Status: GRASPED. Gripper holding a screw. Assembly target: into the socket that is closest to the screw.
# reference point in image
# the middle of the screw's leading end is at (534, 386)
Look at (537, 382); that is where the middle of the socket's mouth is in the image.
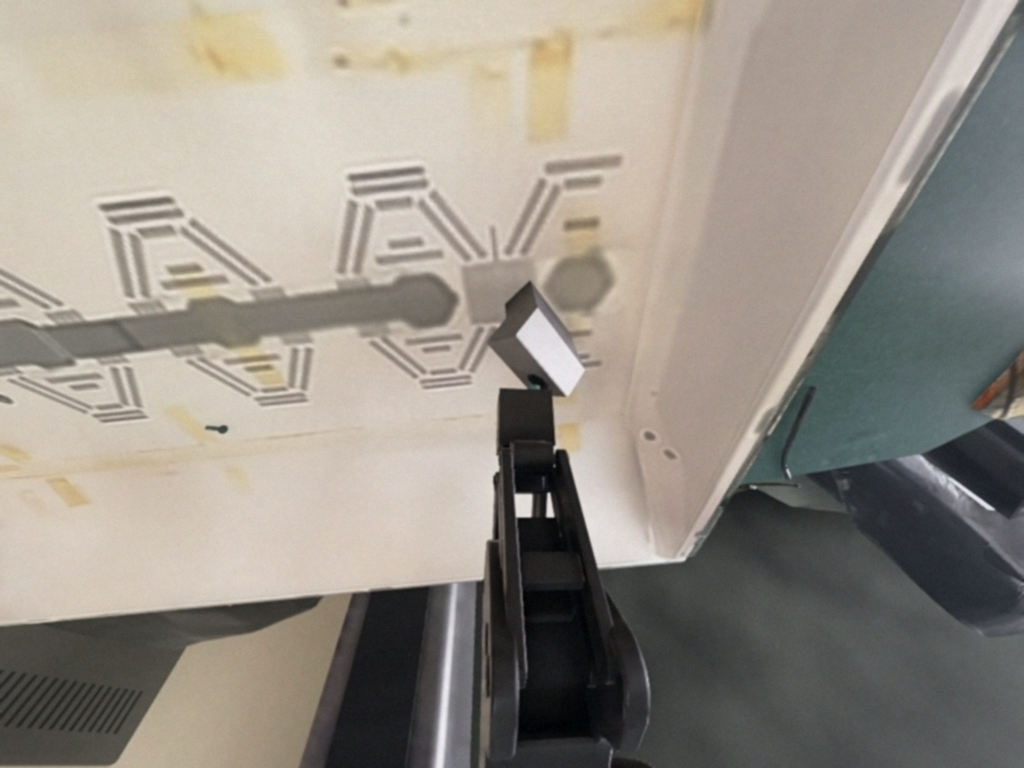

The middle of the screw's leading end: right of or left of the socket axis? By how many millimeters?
Left, 0.3 mm

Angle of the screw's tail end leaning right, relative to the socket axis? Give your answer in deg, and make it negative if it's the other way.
28

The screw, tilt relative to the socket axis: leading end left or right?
Left

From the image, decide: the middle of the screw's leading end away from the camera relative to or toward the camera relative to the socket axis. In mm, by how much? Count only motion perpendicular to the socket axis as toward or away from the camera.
Toward, 0.3 mm
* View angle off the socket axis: 65°
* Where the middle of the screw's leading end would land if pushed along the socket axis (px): (537, 381)
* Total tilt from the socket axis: 28°
